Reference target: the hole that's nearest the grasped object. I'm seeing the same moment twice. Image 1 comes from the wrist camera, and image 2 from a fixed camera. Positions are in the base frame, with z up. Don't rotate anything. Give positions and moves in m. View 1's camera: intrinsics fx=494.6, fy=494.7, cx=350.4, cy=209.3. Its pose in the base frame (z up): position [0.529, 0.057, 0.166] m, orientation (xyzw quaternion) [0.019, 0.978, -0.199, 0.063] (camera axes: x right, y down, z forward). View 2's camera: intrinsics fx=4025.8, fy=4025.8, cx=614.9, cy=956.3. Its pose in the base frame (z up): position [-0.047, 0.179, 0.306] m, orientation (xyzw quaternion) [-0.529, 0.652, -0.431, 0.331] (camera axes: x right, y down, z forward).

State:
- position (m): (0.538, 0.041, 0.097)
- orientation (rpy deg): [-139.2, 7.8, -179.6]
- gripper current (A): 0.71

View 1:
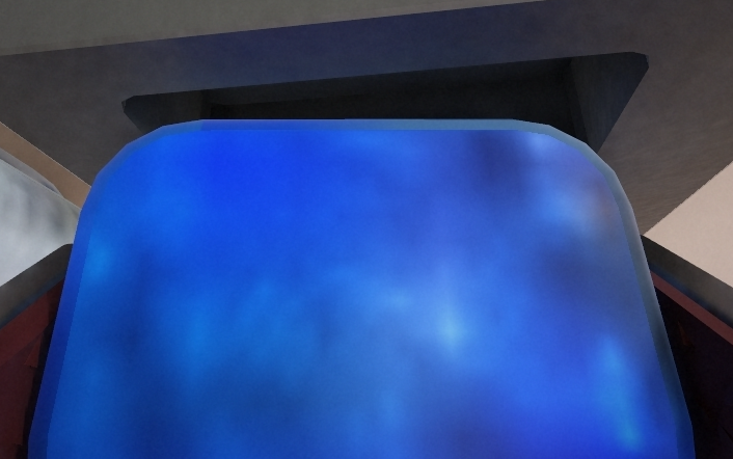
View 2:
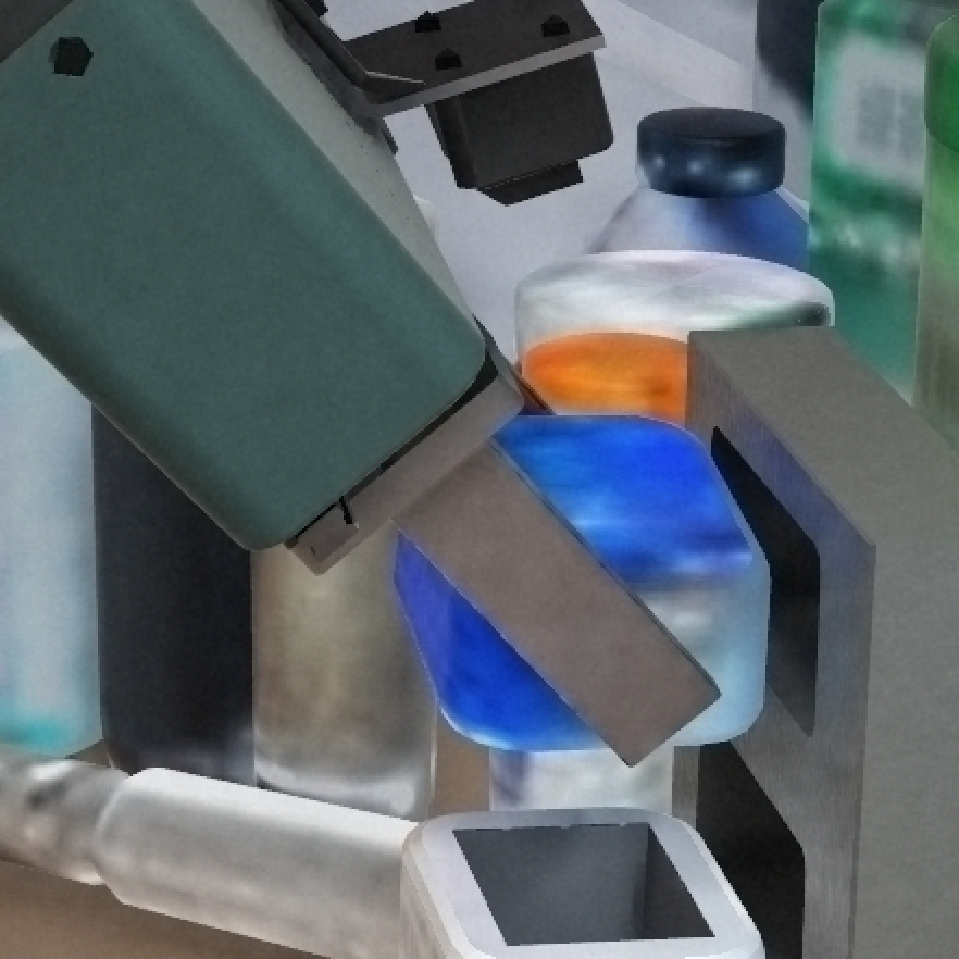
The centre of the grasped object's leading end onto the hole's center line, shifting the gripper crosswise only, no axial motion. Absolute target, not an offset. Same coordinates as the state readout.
(0.534, 0.041, 0.097)
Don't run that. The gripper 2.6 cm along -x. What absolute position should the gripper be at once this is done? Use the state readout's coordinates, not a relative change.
(0.512, 0.041, 0.097)
